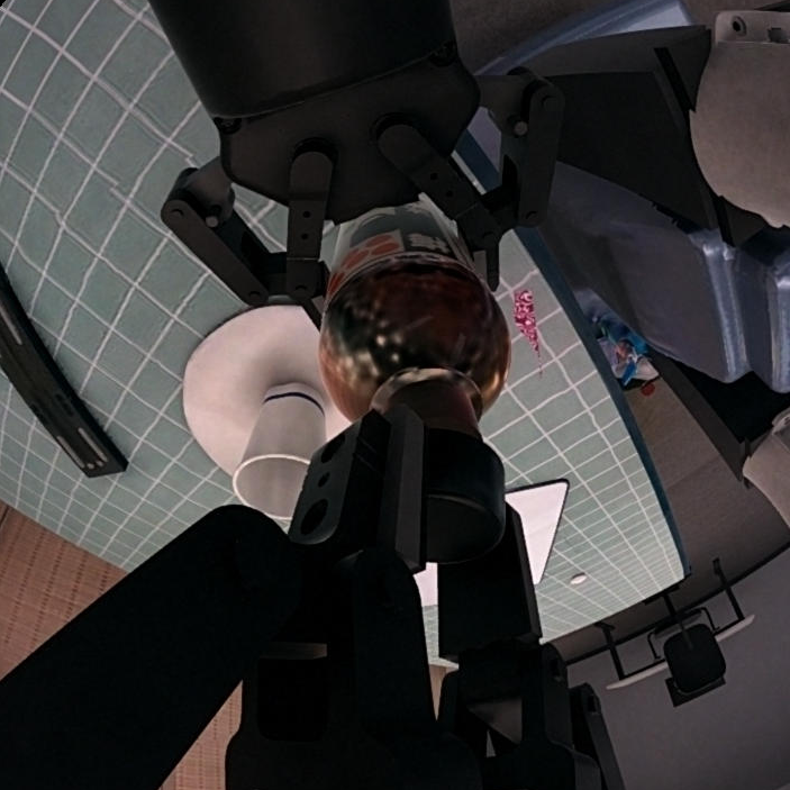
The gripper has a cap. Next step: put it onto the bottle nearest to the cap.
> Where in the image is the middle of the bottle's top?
[434, 454]
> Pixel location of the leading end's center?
[439, 474]
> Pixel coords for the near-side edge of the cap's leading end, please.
[431, 427]
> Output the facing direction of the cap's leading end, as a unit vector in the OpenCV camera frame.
[0.10, -0.67, 0.74]
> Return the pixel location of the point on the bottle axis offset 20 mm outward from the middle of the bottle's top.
[447, 522]
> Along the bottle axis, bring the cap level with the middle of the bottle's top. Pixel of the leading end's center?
[435, 455]
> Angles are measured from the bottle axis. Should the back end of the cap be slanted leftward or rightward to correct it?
It should be slanted rightward.
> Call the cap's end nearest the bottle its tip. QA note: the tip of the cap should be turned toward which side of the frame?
Left
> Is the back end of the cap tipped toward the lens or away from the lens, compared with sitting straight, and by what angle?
Toward the lens, 3°
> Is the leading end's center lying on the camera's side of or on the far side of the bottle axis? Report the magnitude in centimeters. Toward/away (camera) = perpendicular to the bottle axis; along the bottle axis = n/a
far side, 0.02 cm
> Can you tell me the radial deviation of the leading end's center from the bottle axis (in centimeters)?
0.04 cm
